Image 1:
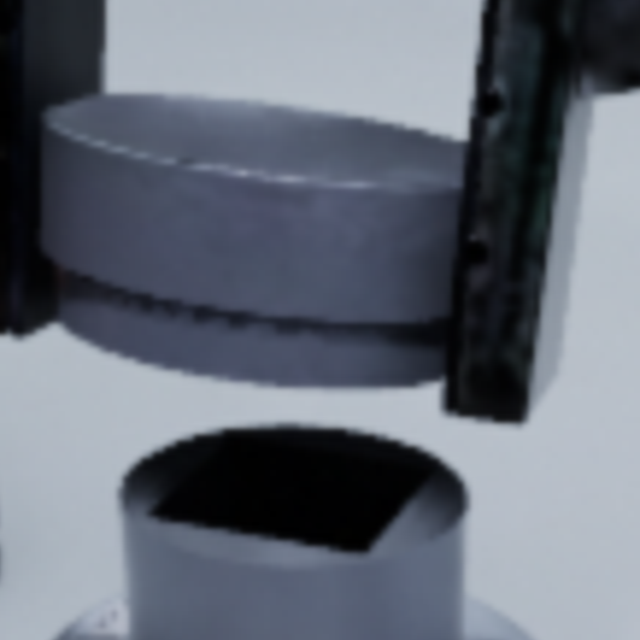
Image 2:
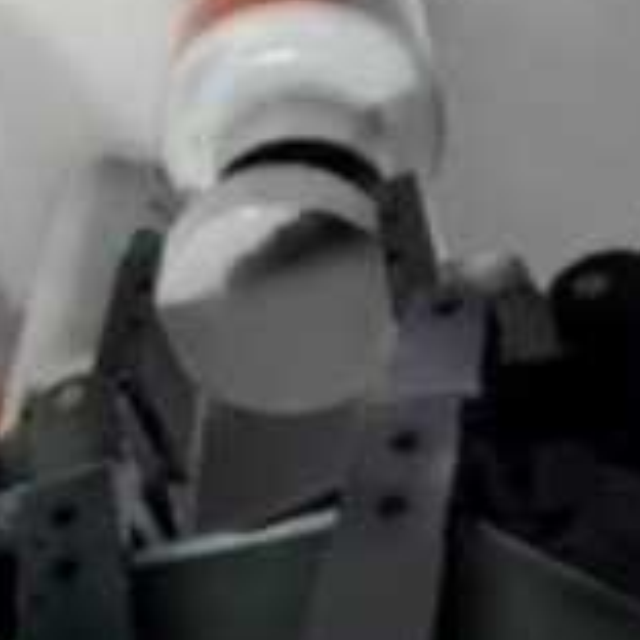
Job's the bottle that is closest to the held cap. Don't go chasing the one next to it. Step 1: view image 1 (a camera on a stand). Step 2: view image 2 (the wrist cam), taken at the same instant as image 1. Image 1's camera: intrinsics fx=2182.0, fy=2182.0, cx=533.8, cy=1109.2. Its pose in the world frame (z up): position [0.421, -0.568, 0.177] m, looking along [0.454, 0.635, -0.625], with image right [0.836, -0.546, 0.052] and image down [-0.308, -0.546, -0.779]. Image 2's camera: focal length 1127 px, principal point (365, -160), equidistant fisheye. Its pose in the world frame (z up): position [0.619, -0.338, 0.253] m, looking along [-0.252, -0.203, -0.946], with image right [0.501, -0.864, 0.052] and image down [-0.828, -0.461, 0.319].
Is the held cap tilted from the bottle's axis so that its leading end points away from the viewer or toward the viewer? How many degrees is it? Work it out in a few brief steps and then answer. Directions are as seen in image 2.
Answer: If it were straight, the held cap would be seen about 40° from end-on
It's seen about 32° from end-on
Its tail end leans 40 - 32 = 8° toward the viewer, so its leading end points away from the viewer
Answer: Away, 8°

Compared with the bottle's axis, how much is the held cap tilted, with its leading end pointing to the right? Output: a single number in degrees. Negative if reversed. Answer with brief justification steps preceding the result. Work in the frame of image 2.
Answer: Leading end at (283, 261)
10 mm back along its center line: (283, 294)
If it were straight, that would be at (283, 301)
The difference has a component of 0.3 px to the right
At about 6.39 px/mm, that's 0.3 / 6.39 = 0.0 mm
Its tail end leans asin(0.0 / 10) = 0° that way
Answer: 0

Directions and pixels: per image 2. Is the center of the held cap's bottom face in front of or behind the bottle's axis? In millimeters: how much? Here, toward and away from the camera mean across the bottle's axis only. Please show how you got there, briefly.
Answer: Image 2: leading end at (283, 261), bottle at (301, 213)
Image 1: leading end at (266, 334), bottle at (295, 491)
Let g be the gap along the axis, d the offset away from image 2's camera, and s the offset to the right in image 2
s ≈ -3.0 mm
In image 2 it looks 8.1 mm out along the axis: 0.61 g + 0.79 d + 0.01 s = 8.1
In image 1 it looks 13.4 mm out along the axis: 0.92 g - 0.33 d - 0.22 s = 13.4
Solving: g = 13.7 mm, d = -0.3 mm
Answer: In front, 0.3 mm

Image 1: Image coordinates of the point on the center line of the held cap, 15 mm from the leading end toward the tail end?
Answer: (277, 154)

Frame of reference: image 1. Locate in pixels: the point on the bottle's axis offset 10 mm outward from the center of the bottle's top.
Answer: (293, 384)

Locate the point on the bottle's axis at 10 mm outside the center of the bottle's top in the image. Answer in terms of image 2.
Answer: (301, 248)

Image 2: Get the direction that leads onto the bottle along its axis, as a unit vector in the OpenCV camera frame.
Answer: [-0.05, -0.32, 0.95]

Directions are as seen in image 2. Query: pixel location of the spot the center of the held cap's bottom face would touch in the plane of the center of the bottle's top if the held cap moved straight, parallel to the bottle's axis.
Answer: (284, 211)

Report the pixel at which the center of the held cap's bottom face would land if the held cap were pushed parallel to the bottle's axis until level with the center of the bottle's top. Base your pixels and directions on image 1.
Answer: (269, 482)

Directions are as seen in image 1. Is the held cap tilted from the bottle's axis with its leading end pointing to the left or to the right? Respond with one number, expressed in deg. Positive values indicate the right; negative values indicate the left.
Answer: -5

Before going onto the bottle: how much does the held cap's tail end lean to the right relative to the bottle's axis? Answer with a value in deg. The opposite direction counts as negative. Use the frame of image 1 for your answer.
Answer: 5

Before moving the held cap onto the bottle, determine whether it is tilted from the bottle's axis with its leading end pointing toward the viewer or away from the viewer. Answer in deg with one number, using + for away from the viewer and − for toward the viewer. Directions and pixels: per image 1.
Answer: -7
